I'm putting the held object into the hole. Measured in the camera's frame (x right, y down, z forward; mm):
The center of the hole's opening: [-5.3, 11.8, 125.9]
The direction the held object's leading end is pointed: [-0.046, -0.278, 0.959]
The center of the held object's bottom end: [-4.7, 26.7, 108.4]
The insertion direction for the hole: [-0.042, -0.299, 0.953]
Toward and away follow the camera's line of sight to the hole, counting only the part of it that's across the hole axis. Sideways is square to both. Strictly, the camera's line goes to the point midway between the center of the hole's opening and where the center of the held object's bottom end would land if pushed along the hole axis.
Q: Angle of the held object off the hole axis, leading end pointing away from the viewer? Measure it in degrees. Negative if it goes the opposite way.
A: 1

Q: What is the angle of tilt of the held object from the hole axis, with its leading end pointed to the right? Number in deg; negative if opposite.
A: 0

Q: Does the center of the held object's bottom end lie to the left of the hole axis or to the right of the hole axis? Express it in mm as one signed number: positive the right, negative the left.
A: 0

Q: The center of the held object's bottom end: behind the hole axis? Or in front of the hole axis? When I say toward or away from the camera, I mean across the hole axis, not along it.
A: behind
